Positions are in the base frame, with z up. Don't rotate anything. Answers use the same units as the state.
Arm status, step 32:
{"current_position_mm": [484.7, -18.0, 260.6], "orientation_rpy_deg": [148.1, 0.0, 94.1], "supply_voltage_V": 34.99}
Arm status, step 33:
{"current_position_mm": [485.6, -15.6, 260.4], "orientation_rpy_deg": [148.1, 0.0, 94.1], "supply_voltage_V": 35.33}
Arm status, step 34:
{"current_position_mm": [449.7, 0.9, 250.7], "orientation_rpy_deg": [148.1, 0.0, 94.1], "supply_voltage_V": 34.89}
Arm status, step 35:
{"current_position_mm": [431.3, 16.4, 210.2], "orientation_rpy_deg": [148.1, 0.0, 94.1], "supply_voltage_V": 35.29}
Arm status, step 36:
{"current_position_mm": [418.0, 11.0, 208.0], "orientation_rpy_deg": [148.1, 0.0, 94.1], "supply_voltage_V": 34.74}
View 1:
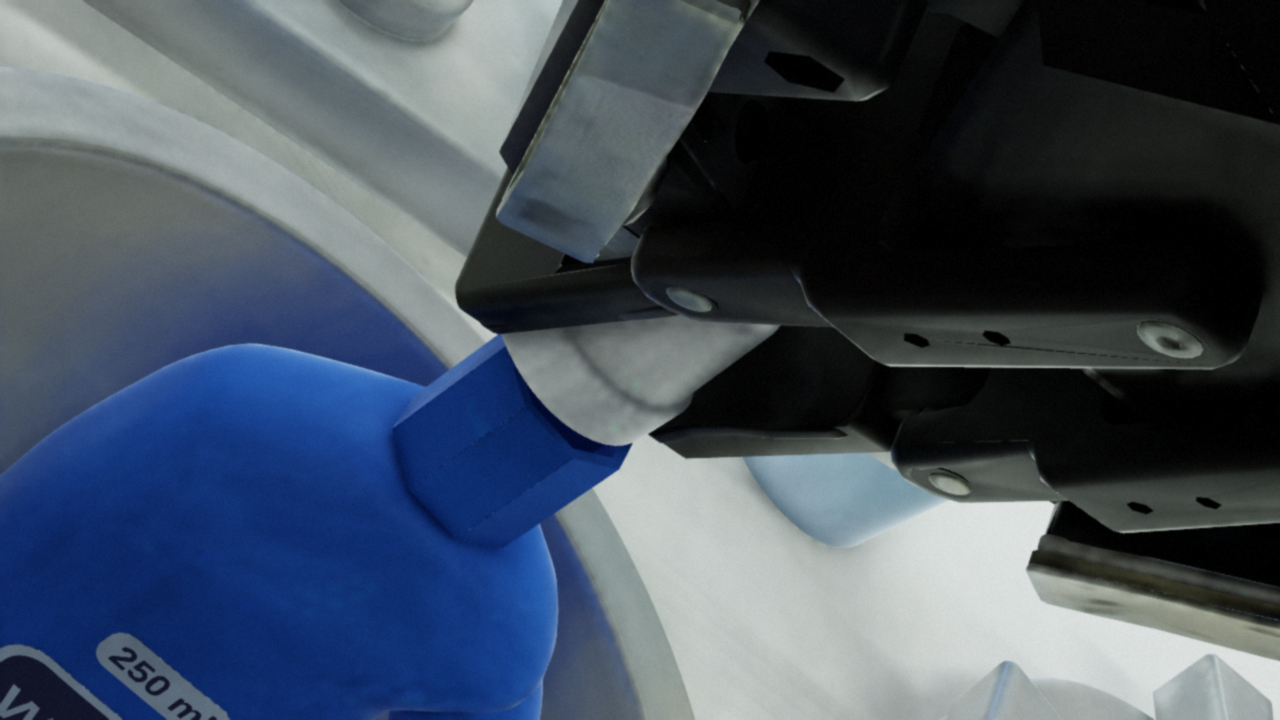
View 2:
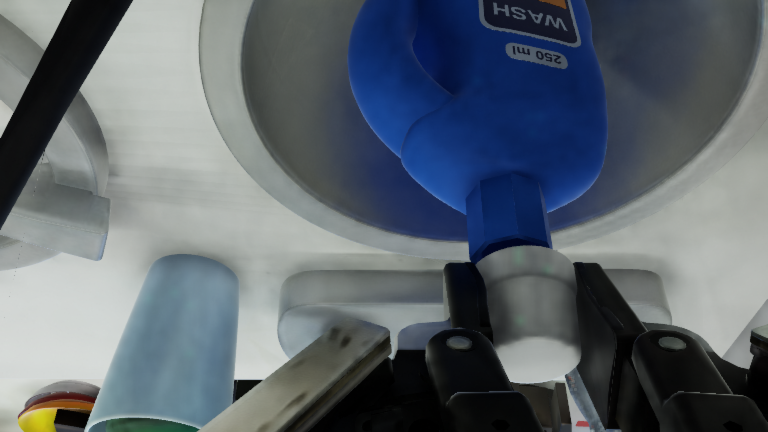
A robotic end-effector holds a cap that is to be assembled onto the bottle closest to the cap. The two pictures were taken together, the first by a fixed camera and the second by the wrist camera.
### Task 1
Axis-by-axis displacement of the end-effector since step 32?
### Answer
[-66.7, 29.0, -52.6]

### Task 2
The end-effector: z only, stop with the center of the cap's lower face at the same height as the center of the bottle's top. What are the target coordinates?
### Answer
[418.0, 11.0, 205.3]

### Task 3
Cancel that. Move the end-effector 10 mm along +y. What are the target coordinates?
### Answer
[418.0, 21.0, 208.0]
